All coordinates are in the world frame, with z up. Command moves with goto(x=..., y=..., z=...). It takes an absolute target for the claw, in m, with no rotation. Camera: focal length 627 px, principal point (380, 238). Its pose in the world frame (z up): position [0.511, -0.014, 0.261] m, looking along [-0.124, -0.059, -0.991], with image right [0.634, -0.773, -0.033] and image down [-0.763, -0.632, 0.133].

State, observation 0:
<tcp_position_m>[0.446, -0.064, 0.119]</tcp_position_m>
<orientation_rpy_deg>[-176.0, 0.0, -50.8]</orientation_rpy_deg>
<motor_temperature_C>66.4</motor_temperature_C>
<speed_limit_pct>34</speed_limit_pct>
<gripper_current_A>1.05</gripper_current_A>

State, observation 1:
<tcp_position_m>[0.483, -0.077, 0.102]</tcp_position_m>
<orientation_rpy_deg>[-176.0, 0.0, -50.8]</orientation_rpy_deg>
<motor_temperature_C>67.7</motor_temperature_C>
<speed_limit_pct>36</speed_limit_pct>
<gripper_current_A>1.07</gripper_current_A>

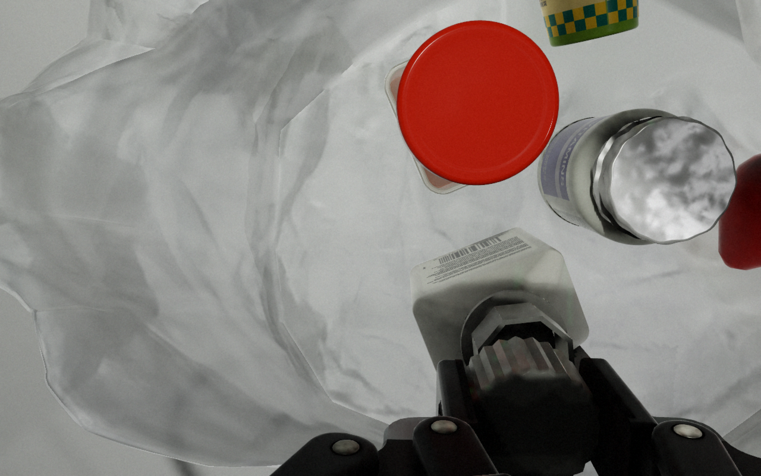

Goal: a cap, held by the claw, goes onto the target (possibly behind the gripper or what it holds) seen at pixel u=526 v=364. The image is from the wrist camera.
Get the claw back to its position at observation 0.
goto(x=0.446, y=-0.064, z=0.119)
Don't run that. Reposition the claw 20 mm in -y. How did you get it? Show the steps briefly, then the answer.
Now at [0.483, -0.077, 0.102]
Move by [0.000, -0.020, 0.000]
x: 0.483 + 0.000 = 0.483
y: -0.077 - 0.020 = -0.097
z: 0.102 + 0.000 = 0.102
So: goto(x=0.483, y=-0.097, z=0.102)
